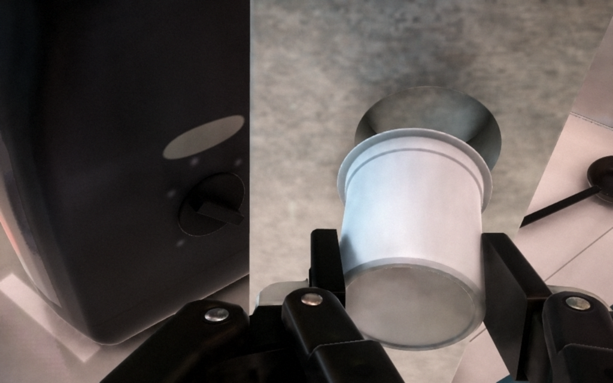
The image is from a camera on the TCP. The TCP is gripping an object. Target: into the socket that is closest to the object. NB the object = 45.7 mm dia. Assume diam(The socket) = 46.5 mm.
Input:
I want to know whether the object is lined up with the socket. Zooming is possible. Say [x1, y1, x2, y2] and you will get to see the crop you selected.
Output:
[210, 13, 580, 383]
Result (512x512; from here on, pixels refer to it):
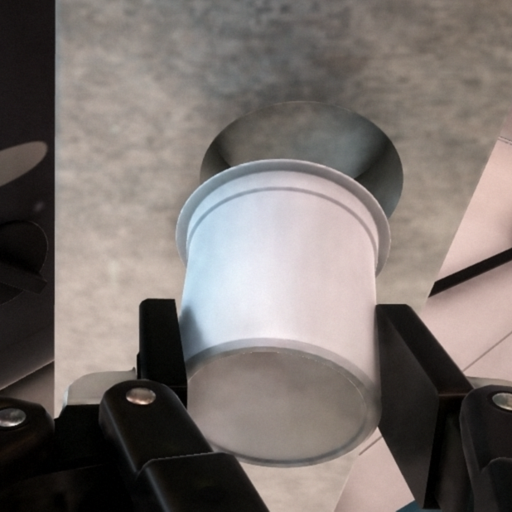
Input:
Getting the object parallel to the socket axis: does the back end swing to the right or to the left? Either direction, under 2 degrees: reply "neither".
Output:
neither
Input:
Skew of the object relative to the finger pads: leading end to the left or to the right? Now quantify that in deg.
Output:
Right, 9 degrees
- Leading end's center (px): [281, 239]
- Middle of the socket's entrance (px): [299, 184]
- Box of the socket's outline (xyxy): [199, 101, 403, 256]
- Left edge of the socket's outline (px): [199, 183]
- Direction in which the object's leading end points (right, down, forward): [0.15, -0.68, 0.71]
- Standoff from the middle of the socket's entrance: 19.4 mm
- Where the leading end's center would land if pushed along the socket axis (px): [283, 183]
